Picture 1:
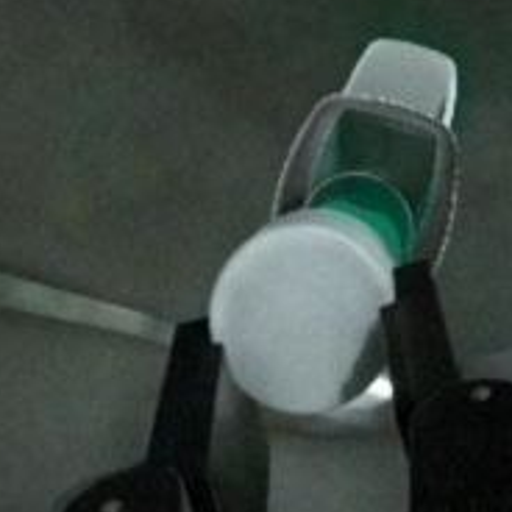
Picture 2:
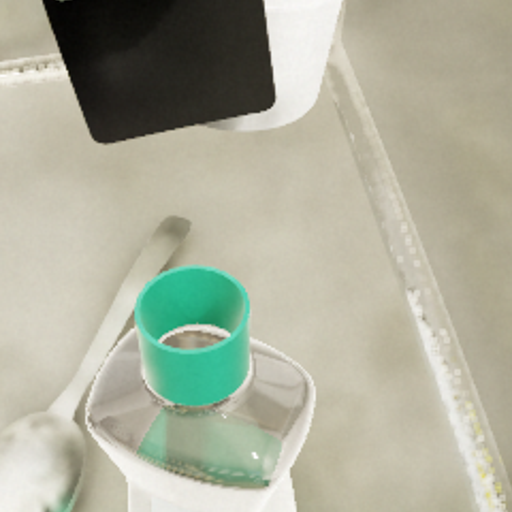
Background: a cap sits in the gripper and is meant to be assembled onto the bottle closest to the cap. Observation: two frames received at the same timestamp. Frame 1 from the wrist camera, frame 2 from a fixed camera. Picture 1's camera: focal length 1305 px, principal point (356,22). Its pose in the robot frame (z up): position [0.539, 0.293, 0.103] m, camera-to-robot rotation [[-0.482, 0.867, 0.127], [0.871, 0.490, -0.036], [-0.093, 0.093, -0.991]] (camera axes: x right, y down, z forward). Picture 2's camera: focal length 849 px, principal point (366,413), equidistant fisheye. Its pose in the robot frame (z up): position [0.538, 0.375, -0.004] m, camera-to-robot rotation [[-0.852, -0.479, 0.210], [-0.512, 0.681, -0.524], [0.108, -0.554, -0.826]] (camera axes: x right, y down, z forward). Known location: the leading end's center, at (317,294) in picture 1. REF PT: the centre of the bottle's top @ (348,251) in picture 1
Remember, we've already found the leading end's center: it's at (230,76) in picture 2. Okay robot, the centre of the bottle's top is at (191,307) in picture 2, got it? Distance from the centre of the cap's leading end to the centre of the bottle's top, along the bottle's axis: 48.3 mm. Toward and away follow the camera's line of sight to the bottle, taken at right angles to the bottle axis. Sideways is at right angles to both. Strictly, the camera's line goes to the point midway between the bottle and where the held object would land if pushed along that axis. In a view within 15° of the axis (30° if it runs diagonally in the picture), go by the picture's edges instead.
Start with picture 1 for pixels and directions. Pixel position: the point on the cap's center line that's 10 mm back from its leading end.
(308,308)
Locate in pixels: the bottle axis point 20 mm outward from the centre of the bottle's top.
(335,285)
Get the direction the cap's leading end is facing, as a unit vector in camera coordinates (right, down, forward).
[0.08, 0.04, 1.00]
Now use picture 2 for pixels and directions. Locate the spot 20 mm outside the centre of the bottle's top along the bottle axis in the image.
(185,223)
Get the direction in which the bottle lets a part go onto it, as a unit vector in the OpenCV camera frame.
[-0.11, 0.55, 0.83]
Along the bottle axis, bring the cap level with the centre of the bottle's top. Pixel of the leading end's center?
(233,313)
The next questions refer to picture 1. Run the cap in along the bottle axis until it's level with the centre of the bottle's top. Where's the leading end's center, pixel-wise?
(352,210)
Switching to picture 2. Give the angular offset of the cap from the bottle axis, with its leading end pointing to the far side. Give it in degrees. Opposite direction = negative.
2
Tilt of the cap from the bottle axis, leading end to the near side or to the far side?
Far side
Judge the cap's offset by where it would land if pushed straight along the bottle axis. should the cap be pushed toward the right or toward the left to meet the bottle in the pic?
toward the left
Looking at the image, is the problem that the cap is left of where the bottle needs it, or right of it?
It's right of it.
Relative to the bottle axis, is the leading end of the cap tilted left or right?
Left
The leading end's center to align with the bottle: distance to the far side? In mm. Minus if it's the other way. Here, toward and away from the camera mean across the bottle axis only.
2.0
